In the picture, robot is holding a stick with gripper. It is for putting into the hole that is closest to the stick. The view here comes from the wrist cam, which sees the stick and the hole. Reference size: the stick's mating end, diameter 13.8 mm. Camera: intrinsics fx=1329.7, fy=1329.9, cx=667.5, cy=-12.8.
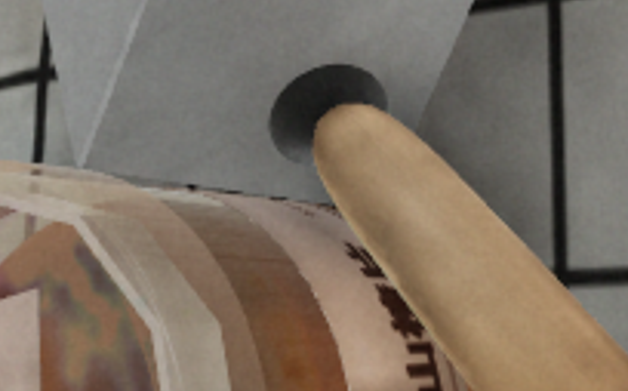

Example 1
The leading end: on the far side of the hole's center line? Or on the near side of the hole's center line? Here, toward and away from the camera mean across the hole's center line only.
Near side

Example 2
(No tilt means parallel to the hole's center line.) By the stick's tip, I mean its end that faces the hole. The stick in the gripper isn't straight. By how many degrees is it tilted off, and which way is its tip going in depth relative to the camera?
18°, tip toward the camera

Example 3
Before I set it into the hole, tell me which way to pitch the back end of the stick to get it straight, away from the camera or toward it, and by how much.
Toward the camera by 18°

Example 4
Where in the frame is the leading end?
(337, 123)

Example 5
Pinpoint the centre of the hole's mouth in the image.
(329, 116)

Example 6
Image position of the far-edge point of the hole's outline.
(351, 158)

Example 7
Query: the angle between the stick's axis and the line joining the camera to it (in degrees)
53°

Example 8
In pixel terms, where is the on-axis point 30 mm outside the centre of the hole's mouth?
(402, 258)

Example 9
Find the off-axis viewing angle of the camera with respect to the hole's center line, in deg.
34°

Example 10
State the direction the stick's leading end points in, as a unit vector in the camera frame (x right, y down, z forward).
[-0.65, -0.56, 0.51]

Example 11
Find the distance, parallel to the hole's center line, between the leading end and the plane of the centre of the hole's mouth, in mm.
3 mm

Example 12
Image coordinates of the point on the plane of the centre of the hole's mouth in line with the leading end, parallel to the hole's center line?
(330, 110)
